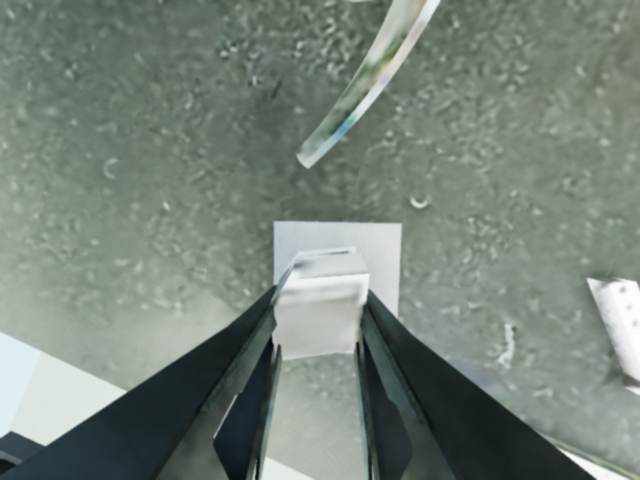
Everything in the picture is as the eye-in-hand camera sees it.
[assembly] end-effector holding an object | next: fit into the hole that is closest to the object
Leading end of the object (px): (318, 295)
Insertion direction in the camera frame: [0.01, -0.08, 1.00]
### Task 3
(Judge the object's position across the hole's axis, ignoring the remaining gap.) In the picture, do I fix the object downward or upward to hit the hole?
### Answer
Fix it downward in the picture.
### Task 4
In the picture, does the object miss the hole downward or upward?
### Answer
It misses upward in the picture.
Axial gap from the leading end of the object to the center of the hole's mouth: 32.0 mm
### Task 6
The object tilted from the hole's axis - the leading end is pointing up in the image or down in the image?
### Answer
Up
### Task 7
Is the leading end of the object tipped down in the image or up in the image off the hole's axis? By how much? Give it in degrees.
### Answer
Up, 12.4°
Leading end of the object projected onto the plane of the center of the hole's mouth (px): (319, 277)
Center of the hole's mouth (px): (318, 287)
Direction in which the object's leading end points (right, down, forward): [0.02, -0.29, 0.96]
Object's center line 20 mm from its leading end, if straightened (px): (318, 313)
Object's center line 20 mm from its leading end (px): (317, 325)
